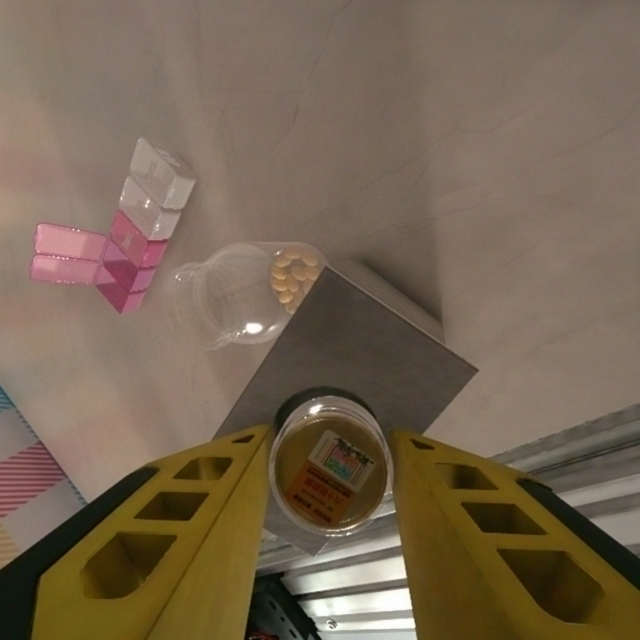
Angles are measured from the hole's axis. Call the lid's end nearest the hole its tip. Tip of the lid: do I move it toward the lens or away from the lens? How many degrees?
Toward the lens, 16°
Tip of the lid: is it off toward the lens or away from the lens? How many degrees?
Away from the lens, 16°
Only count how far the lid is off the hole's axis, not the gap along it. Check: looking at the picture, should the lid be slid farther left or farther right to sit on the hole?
Farther left
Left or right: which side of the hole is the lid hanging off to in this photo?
right
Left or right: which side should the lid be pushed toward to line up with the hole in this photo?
left
